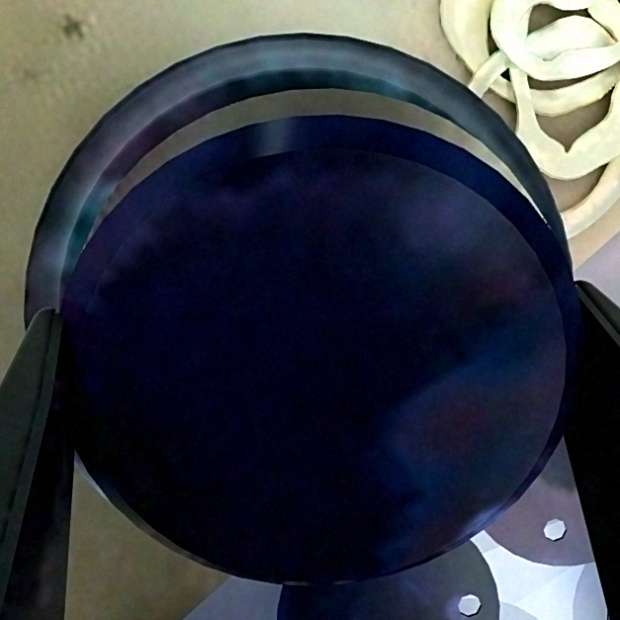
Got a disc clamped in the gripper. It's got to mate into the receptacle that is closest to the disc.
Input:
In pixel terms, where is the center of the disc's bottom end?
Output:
[322, 325]
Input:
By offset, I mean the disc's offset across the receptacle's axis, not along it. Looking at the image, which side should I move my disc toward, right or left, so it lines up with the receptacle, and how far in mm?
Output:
Left, 2 mm
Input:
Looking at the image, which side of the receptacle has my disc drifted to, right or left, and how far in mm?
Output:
Right, 2 mm
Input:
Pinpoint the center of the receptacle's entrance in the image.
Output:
[307, 310]
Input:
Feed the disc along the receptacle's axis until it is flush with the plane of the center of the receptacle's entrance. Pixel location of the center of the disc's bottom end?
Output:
[319, 309]
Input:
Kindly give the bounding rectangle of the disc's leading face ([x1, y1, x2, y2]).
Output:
[73, 88, 559, 529]
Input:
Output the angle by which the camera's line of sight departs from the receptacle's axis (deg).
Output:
10°
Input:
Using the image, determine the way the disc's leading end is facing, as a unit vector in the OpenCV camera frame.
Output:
[-0.11, -0.35, 0.93]
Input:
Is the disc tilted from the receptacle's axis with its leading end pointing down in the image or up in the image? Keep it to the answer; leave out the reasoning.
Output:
up
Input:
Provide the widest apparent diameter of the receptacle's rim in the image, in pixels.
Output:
481 px
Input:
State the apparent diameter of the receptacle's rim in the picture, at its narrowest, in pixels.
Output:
466 px
